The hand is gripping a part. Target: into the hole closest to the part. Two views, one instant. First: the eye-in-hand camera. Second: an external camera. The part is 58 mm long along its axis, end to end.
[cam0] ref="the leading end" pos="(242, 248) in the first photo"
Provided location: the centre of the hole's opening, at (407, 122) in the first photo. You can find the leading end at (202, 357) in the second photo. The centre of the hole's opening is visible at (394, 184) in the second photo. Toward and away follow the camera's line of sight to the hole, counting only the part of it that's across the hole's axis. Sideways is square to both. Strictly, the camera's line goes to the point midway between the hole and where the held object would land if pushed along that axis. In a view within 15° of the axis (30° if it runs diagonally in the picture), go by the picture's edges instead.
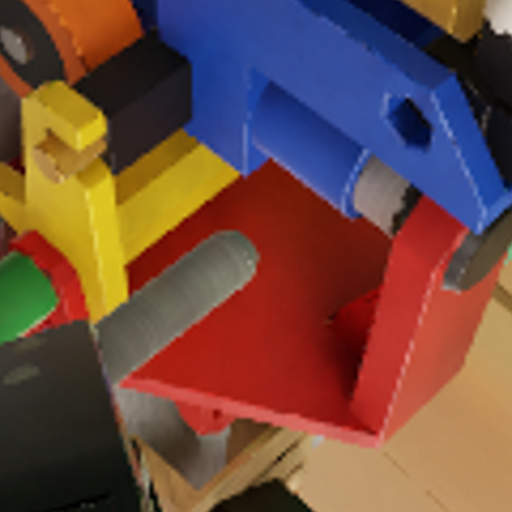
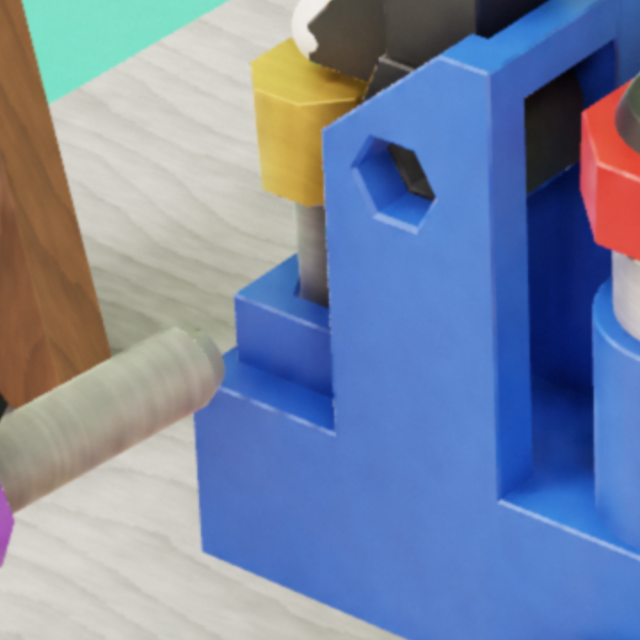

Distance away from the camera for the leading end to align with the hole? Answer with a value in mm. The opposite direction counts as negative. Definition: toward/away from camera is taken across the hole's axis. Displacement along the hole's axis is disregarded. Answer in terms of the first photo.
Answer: -3.6
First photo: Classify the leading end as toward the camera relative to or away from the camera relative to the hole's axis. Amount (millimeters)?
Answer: away, 3.6 mm
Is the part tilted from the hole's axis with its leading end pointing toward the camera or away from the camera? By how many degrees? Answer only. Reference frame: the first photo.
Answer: away, 5°
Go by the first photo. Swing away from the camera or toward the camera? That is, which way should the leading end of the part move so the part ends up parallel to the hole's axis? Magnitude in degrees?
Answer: toward, 5°
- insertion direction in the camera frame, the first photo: [0.76, -0.62, 0.20]
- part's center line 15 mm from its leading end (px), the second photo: (83, 423)
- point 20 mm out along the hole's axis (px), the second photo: (260, 273)
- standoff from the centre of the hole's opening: 32.2 mm
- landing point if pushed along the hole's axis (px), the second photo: (420, 209)
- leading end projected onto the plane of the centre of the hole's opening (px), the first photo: (395, 129)
